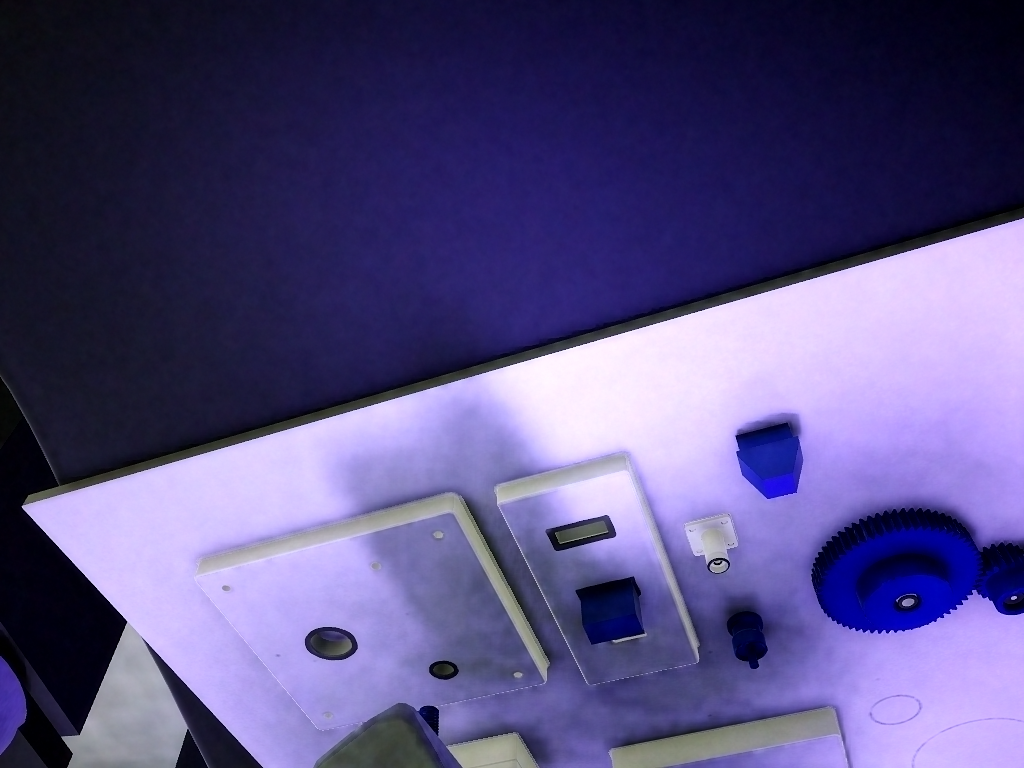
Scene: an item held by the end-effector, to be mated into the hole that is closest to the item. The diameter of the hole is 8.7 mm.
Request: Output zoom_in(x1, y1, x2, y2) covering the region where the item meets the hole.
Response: zoom_in(390, 640, 490, 740)
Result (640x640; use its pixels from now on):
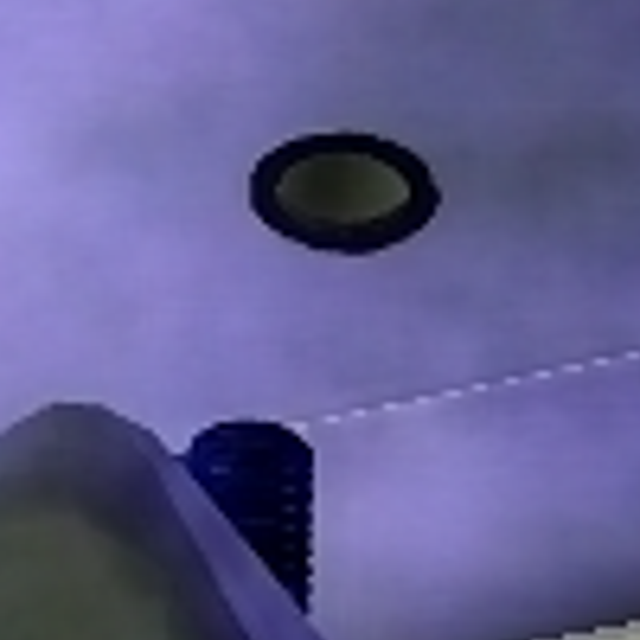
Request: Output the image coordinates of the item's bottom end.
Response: x=251, y=450
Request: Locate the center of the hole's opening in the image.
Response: x=343, y=193
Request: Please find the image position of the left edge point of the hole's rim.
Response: x=276, y=189
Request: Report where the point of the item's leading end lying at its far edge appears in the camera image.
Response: x=248, y=483
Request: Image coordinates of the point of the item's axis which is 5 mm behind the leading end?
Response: x=247, y=522
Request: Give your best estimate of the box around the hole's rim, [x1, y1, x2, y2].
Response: [278, 153, 408, 233]
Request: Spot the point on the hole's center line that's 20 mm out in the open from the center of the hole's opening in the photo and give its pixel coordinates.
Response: x=323, y=457
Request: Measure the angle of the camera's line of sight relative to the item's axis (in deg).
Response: 60
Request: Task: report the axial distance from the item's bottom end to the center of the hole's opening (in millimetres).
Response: 18.1
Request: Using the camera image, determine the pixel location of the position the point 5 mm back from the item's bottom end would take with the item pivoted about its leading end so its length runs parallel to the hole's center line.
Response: x=245, y=519
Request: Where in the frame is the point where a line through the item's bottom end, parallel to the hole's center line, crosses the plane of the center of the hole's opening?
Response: x=271, y=211
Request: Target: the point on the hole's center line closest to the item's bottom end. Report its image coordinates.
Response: x=325, y=432
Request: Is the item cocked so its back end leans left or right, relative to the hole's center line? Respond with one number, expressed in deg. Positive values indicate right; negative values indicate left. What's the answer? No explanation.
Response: 2
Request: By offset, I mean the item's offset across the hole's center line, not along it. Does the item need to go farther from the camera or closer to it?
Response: Closer to the camera, by 2.4 mm.
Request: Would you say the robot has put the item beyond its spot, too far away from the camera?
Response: Yes
